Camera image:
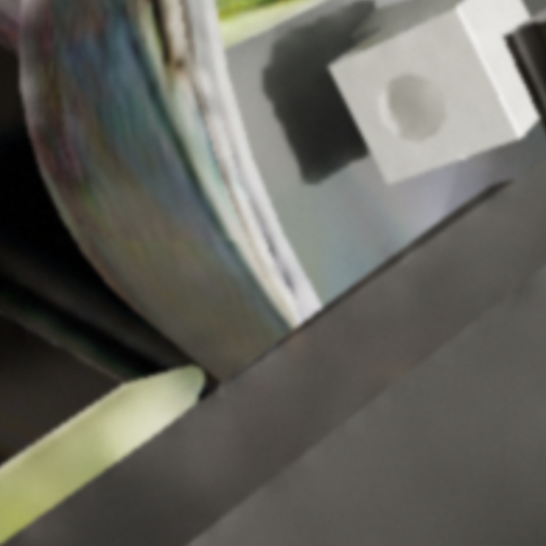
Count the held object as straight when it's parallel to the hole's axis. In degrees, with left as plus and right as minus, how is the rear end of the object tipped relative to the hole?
+3.7°
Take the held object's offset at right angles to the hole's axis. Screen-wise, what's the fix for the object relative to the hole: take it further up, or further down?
Take it further up on the screen.
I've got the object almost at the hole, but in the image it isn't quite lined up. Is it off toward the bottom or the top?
bottom
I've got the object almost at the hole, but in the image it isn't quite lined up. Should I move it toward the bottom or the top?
top
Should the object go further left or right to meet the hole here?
left
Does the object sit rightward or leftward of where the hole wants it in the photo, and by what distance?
Rightward, 6.1 mm
